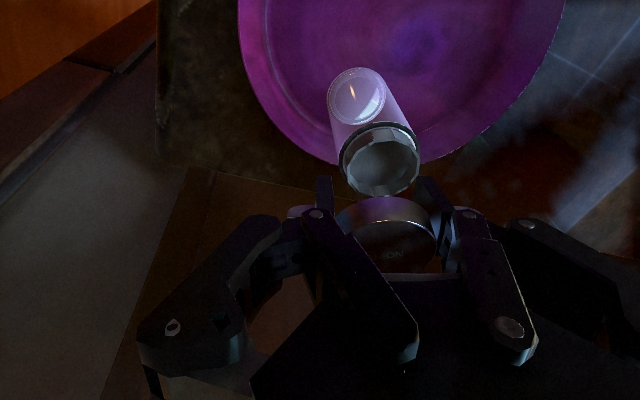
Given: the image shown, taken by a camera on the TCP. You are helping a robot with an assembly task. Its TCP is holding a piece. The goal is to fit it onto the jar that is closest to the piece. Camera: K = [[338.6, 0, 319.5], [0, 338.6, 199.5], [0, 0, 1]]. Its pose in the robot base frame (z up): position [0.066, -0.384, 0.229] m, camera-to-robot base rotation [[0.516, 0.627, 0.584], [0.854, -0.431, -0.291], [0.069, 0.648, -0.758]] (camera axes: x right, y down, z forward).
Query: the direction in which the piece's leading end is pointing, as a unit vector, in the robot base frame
[-0.05, 0.09, -1.00]

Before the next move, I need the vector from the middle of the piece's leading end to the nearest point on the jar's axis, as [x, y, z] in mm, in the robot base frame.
[-0.8, 10.9, 0.0]

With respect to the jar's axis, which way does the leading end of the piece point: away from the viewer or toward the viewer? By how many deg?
Toward, 4 deg

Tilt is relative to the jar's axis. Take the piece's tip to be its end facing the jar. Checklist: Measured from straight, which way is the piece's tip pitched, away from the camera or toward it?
The tip is pitched 4° toward the camera.

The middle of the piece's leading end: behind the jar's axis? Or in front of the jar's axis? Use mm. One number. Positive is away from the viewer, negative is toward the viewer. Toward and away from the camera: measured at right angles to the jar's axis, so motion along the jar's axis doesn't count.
2.9

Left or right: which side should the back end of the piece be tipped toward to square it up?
Right

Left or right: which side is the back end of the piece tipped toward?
Left

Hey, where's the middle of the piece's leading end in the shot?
(379, 231)

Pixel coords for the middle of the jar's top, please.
(383, 170)

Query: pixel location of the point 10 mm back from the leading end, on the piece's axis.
(382, 250)

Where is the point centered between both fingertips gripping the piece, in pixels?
(369, 193)

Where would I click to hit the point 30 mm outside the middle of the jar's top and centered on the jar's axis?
(398, 210)

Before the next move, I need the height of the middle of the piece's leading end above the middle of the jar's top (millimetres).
36.0 mm

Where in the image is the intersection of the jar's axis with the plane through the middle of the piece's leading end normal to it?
(401, 220)

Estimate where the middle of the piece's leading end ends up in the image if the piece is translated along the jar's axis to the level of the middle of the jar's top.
(364, 181)

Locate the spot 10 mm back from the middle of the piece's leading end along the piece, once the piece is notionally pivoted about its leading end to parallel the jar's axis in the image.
(383, 248)

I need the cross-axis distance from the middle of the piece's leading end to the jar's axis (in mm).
11.0 mm
